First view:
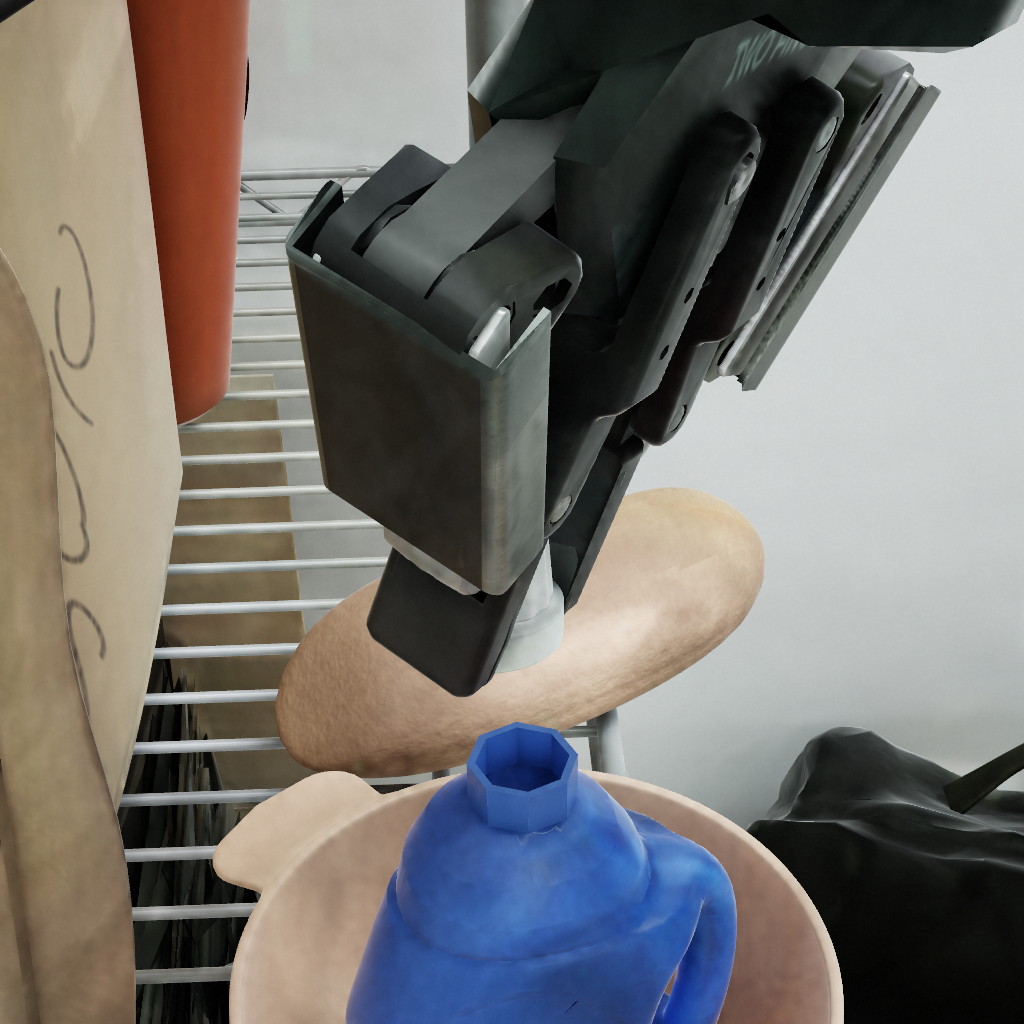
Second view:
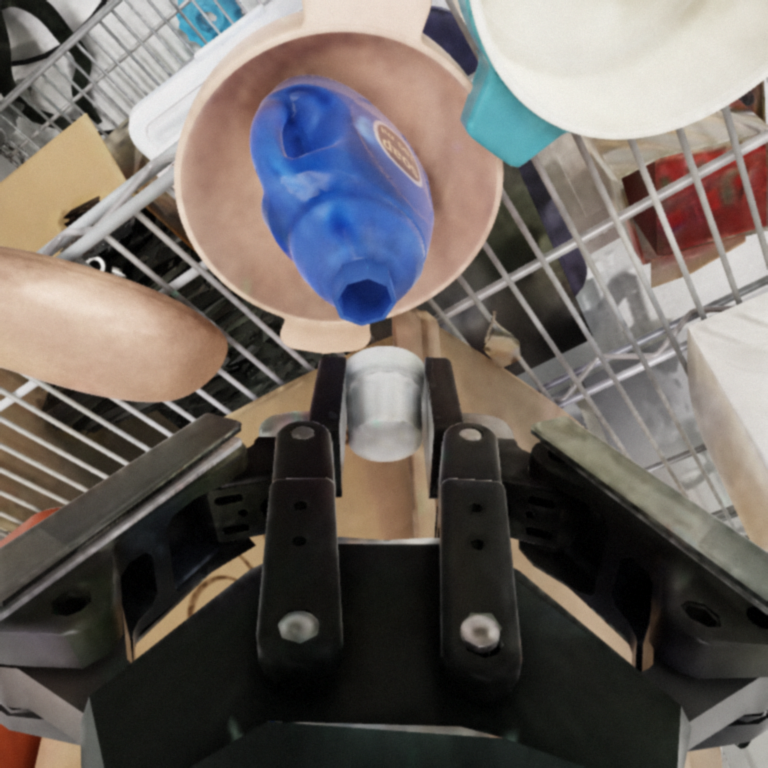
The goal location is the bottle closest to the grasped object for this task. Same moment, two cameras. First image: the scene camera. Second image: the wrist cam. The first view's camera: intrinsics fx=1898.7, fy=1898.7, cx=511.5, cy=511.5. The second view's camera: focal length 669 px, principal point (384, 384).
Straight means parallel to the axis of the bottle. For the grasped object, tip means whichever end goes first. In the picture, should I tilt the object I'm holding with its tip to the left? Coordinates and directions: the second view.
Yes
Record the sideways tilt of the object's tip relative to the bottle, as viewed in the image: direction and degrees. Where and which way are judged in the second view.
Right, 4°
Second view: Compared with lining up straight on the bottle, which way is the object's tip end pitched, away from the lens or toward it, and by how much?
Toward the lens, 5°
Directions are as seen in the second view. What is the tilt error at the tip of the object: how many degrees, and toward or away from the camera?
5° toward the camera
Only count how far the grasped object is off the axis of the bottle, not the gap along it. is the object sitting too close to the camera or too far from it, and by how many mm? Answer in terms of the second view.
too far from the camera, 5 mm
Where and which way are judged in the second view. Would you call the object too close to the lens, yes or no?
No
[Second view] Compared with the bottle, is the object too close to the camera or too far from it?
Too far
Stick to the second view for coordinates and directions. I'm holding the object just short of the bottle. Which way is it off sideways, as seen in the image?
Right.
